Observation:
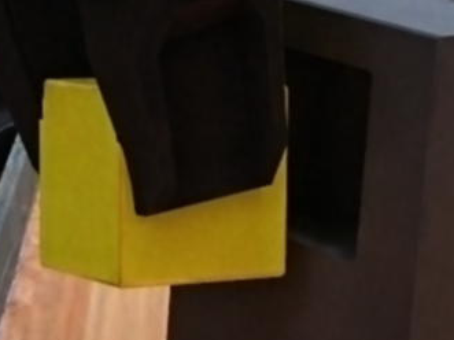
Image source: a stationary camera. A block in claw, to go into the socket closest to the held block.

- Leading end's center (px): (241, 172)
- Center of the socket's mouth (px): (303, 148)
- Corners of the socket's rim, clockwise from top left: (253, 36), (372, 71), (355, 264), (239, 219)
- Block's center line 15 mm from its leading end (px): (158, 176)
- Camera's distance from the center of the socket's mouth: 36.9 cm
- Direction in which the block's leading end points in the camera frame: [0.85, -0.02, 0.52]
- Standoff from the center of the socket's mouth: 0.6 cm
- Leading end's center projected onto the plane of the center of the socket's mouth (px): (270, 169)
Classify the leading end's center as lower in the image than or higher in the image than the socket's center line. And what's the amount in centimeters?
0.3 cm lower
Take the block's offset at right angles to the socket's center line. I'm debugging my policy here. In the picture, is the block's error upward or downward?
Downward
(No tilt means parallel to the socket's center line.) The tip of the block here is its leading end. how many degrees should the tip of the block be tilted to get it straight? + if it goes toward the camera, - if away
-8°
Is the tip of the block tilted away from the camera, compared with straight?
No
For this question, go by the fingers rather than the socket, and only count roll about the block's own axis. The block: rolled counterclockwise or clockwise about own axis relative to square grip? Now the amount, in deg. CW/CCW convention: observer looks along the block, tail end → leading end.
1 degree clockwise
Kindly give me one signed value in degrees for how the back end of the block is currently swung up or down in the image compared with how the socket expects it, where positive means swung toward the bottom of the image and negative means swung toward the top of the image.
-3°
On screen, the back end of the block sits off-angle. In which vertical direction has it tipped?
Up
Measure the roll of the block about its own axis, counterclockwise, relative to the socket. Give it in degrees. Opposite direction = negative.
8
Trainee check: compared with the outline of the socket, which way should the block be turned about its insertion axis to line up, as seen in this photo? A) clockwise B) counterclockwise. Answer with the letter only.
A
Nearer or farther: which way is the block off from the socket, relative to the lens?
Farther
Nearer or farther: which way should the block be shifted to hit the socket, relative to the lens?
Nearer
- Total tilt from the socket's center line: 8 degrees
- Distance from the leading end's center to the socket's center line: 0.9 cm
